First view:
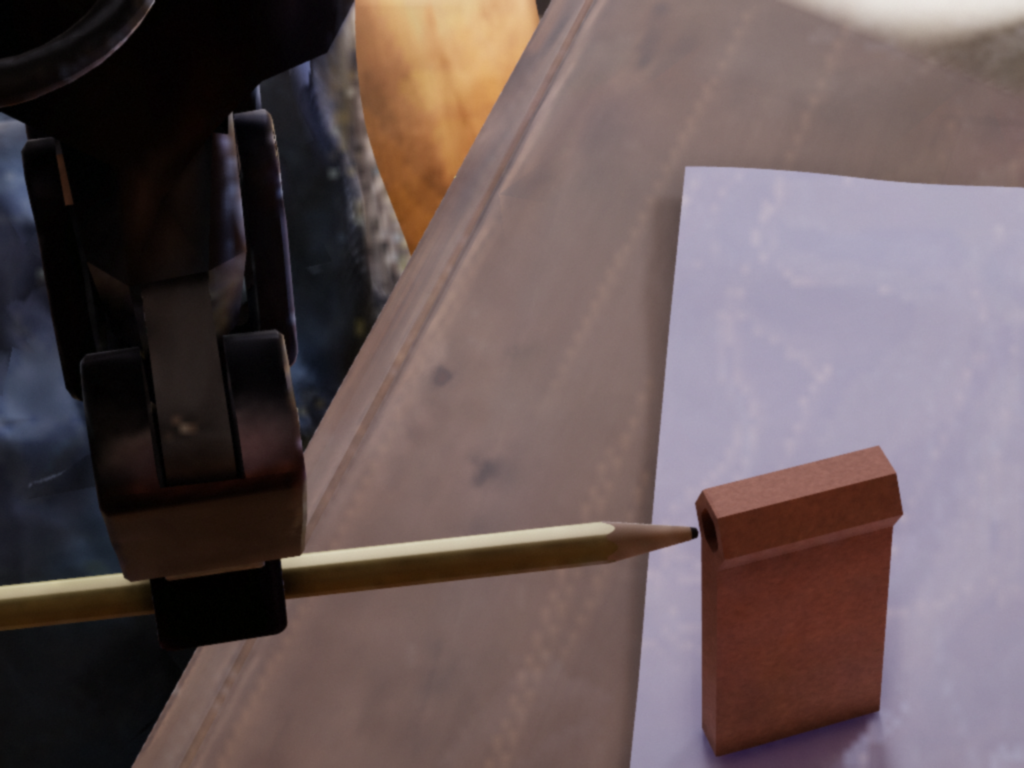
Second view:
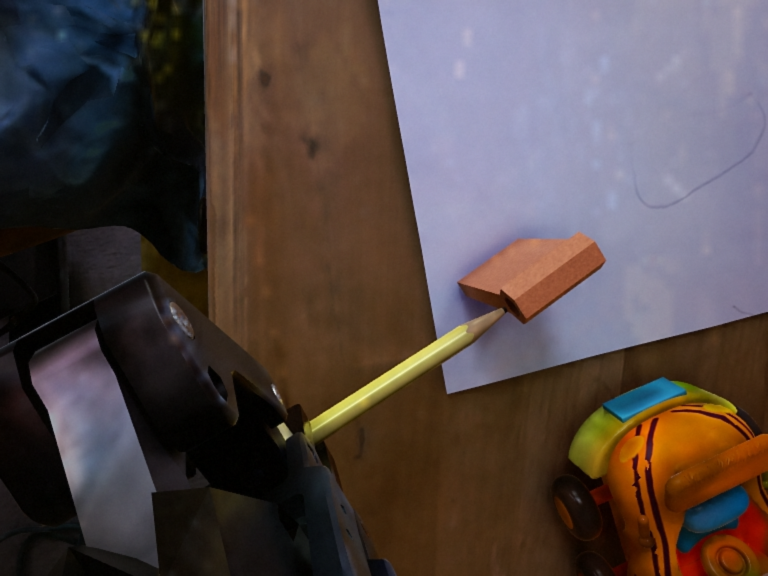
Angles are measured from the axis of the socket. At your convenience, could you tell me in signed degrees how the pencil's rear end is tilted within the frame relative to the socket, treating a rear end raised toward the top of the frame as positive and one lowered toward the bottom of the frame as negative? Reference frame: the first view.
+8°

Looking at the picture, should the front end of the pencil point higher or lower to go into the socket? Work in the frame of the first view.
higher

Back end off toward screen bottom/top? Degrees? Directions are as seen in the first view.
Toward screen top, 8°
